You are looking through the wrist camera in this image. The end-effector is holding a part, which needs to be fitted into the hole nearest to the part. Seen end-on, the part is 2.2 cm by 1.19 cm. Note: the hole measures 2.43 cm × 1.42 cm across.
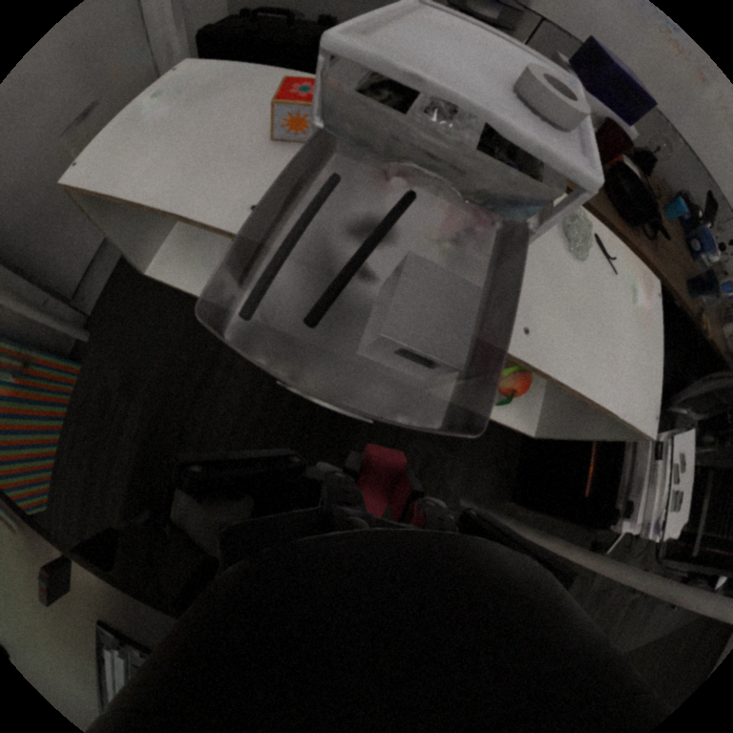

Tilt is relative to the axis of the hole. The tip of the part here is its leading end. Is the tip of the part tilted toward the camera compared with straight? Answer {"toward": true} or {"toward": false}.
{"toward": true}

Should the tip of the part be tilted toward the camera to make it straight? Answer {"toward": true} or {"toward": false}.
{"toward": false}

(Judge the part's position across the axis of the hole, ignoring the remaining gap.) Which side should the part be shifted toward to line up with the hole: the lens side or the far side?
the lens side

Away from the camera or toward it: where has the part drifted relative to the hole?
Away from it

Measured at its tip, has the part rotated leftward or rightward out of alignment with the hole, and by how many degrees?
Rightward, 3°

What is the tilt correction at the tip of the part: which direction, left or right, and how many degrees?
Left, 3°
